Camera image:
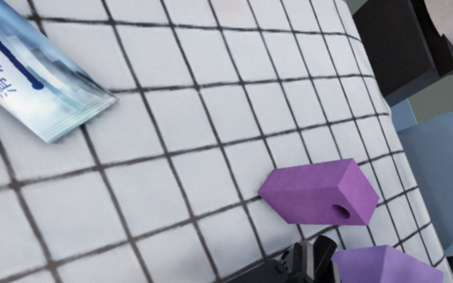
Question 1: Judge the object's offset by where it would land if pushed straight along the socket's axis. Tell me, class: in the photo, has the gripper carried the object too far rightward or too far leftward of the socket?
It has carried it too far rightward.
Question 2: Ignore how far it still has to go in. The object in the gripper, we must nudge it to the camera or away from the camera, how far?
To the camera, 4.4 mm.
